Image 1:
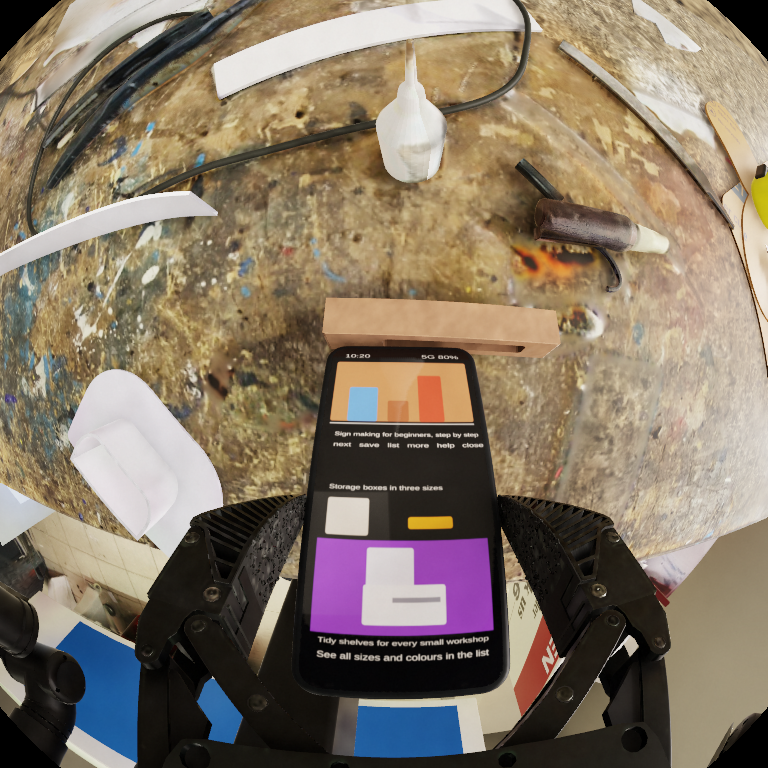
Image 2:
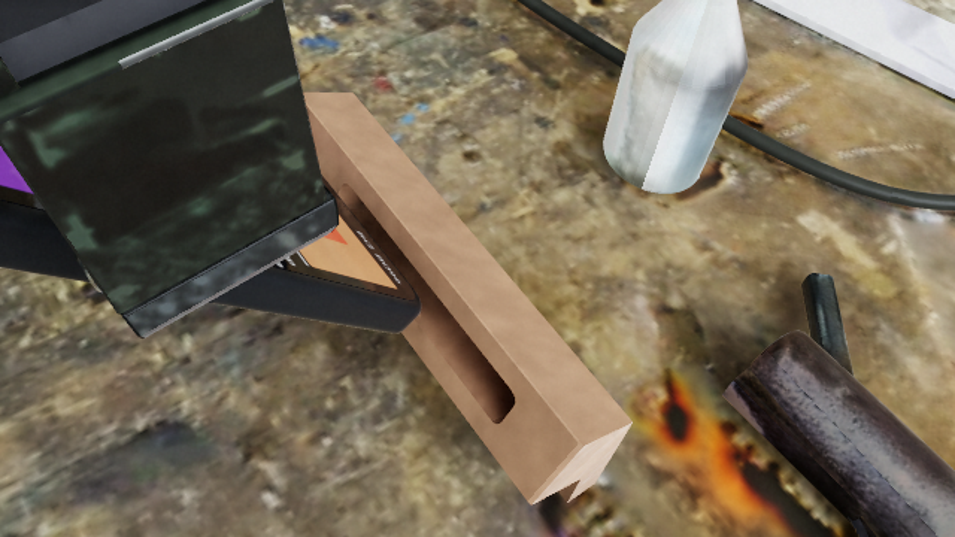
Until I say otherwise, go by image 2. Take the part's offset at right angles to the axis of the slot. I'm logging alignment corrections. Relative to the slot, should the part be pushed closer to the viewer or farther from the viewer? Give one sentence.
It should be pushed closer to the viewer.
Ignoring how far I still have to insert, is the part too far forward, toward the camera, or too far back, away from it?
It's too far back.
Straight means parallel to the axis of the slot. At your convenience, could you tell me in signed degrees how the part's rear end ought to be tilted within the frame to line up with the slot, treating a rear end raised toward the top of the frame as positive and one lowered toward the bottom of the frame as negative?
-14.3°
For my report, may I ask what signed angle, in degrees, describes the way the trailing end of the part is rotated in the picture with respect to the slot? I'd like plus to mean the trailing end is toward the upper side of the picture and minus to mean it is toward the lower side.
+14.3°
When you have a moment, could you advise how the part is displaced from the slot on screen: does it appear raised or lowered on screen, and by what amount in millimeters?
Raised, 23.0 mm
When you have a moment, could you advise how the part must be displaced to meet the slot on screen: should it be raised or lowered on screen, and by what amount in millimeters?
Lowered, 23.0 mm
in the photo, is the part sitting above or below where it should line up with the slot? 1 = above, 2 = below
1
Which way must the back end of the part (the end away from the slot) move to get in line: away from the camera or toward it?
Away from the camera
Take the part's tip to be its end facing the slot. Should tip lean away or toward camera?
toward
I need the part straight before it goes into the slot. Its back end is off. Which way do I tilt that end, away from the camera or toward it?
Away from the camera.
